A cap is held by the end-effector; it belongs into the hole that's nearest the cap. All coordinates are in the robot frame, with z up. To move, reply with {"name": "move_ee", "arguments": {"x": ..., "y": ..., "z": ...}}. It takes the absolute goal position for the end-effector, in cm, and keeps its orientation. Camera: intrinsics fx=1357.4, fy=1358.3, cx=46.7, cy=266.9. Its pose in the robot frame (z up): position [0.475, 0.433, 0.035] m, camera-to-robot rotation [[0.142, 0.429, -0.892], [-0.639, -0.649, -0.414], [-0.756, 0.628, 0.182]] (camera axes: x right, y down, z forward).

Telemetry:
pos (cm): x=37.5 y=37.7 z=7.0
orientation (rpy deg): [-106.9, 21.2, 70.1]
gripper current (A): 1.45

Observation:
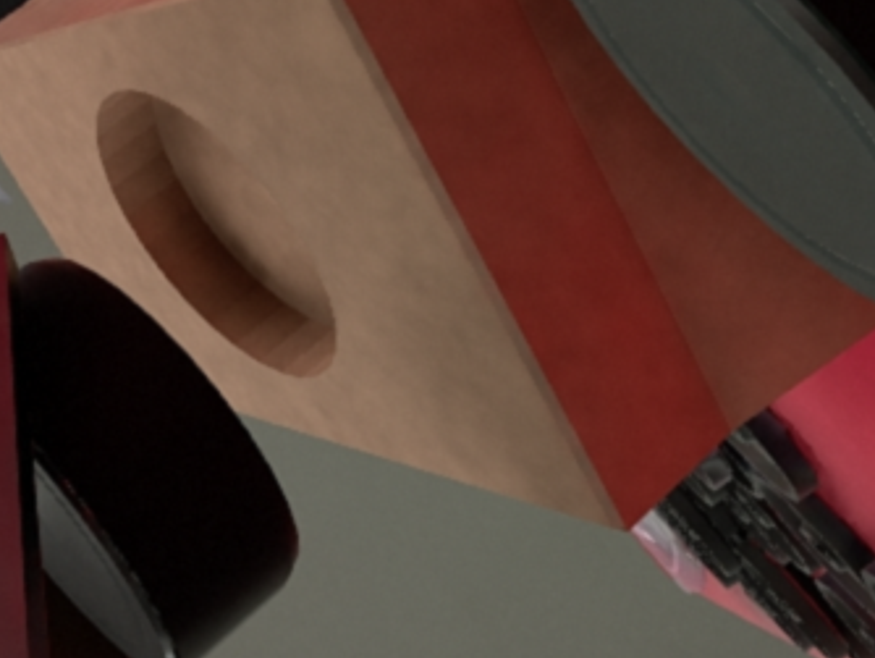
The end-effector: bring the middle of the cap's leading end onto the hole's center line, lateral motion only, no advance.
{"name": "move_ee", "arguments": {"x": 35.3, "y": 37.6, "z": 8.0}}
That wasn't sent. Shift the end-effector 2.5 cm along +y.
{"name": "move_ee", "arguments": {"x": 37.5, "y": 40.2, "z": 7.0}}
